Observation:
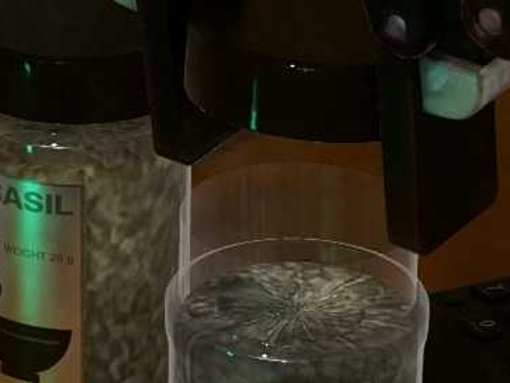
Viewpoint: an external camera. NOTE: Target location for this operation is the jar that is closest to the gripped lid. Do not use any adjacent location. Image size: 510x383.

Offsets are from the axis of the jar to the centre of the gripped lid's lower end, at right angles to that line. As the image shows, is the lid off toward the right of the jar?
Yes

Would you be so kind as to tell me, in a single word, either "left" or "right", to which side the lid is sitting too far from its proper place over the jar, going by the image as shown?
right

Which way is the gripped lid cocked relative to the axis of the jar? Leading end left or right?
Left

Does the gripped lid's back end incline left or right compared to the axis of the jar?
Right

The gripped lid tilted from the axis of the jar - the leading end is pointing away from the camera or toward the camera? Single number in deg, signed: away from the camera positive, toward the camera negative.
-3.1

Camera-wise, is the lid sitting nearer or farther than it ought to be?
farther

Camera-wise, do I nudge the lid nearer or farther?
nearer
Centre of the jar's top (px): (297, 291)
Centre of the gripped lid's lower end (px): (320, 92)
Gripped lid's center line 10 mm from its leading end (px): (325, 35)
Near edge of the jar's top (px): (295, 353)
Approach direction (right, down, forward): [-0.02, 0.90, 0.44]
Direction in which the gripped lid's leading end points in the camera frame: [-0.07, 0.92, 0.39]
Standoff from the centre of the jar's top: 36 mm
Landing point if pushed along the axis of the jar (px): (314, 287)
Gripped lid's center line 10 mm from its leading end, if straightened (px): (322, 36)
